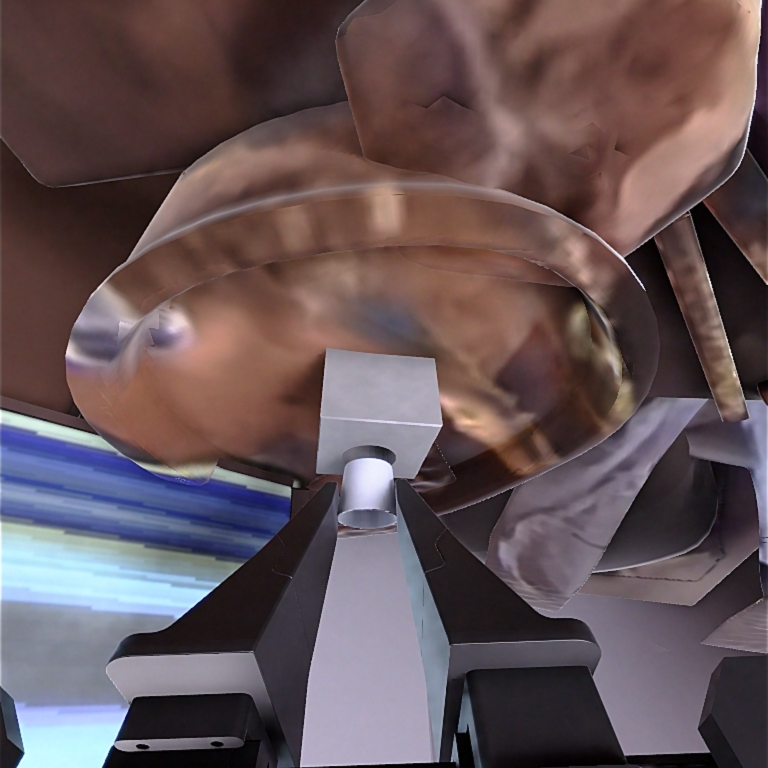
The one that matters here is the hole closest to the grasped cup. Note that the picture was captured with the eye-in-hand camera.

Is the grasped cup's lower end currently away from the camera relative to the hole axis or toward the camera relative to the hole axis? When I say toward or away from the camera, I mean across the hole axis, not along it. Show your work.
Leading end at [368, 468], hole at [368, 458]
Gap along the axis ≈ 6.1 mm
Pushed straight in, it lands at [368, 453]
Its miss has a component of 4.9 px toward the camera
Scale that way ≈ 1.19 px/mm
Offset = 4.9 / 1.19 = 4.1 mm
Final answer: Toward

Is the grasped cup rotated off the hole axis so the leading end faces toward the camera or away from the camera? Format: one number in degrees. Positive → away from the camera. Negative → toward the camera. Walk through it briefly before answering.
If it were straight, the grasped cup would be seen about 64° from end-on
It's seen about 65° from end-on
Its back end leans 65 - 64 = 1° away from the camera, so its leading end points toward the camera
Final answer: -1
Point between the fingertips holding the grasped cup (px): [371, 487]
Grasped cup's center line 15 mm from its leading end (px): [367, 506]
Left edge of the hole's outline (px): [340, 458]
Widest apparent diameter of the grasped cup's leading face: 48 px
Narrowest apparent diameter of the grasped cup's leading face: 21 px
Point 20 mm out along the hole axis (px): [368, 508]
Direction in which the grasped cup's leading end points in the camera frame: [0.00, -0.81, 0.59]
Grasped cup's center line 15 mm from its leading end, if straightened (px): [368, 506]
